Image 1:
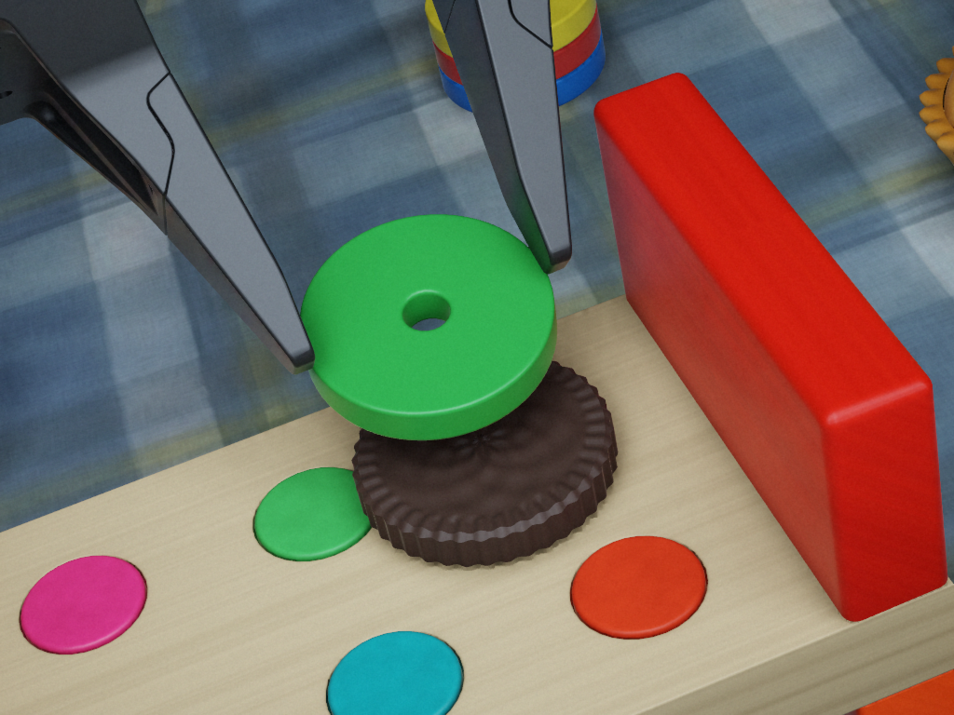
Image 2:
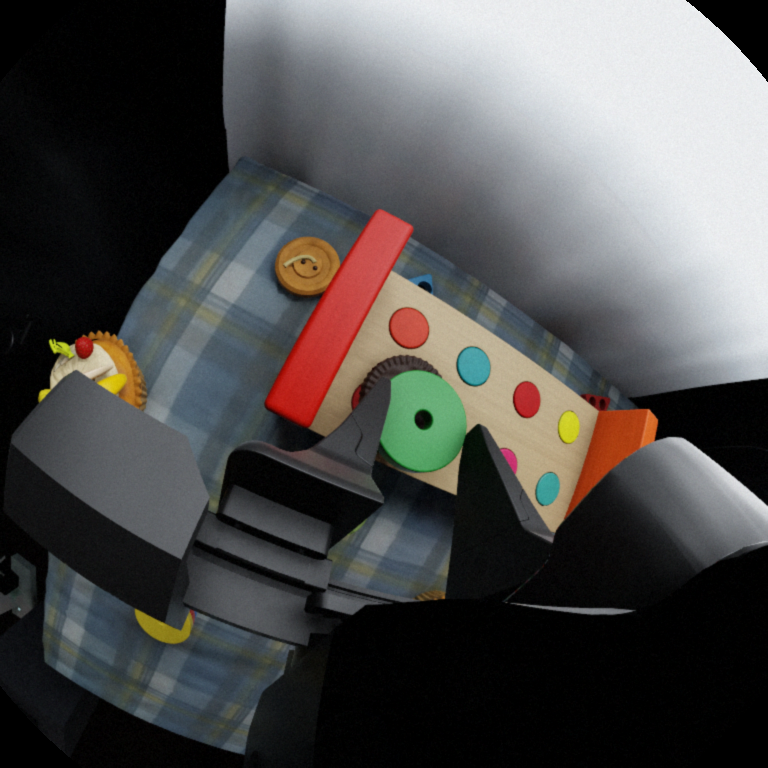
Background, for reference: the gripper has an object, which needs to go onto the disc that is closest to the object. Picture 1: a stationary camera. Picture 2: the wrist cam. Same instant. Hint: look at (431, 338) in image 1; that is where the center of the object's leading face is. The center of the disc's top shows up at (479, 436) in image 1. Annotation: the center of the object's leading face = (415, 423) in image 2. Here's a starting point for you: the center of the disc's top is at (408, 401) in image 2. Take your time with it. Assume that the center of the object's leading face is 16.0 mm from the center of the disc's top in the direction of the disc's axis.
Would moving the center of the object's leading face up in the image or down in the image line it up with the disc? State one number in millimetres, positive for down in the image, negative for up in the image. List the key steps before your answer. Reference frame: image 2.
Leading end at (415, 423), disc at (408, 401)
Gap along the axis ≈ 16.0 mm
Pushed straight on, it lands at (403, 422)
Its miss has a component of 20.7 px down in the image
Scale that way ≈ 2.1 px/mm
Offset = 20.7 / 2.1 = 9.9 mm
Final answer: -9.9
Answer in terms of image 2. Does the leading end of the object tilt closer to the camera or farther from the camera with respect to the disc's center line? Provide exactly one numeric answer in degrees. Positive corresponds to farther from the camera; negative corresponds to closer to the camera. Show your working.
If it were straight, the object would be seen about 22° from end-on
It's seen about 28° from end-on
Its tail end leans 28 - 22 = 6° farther from the camera, so its leading end points closer to the camera
Final answer: -6
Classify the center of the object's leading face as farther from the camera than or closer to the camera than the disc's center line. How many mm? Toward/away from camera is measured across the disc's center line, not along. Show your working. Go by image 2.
Image 2: leading end at (415, 423), disc at (408, 401)
Image 1: leading end at (431, 338), disc at (479, 436)
Let g be the gap along the axis, d the offset away from image 2's camera, and s the offset downward in image 2
s ≈ 9.9 mm
In image 2 it looks 2.3 mm out along the axis: 0.35 g + 0.93 d - 0.08 s = 2.3
In image 1 it looks 18.2 mm out along the axis: 0.74 g - 0.41 d + 0.54 s = 18.2
Solving: g = 15.9 mm, d = -2.7 mm
Final answer: closer, 2.7 mm
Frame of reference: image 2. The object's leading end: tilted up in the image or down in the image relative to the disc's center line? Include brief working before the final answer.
Leading end at (415, 423)
10 mm back along its center line: (426, 418)
If it were straight, that would be at (424, 423)
The difference has a component of 4.7 px up in the image
At about 2.47 px/mm, that's 4.7 / 2.47 = 1.9 mm
Its tail end leans asin(1.9 / 10) = 11° that way, so its leading end points down in the image
Final answer: down
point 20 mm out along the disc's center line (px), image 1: (457, 350)
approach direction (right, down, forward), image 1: [0.18, 0.74, 0.65]
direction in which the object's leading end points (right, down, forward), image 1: [0.10, 0.60, 0.79]
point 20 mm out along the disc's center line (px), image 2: (424, 399)
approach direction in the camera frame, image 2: [-0.28, 0.08, 0.96]
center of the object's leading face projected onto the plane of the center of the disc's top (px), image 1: (448, 406)
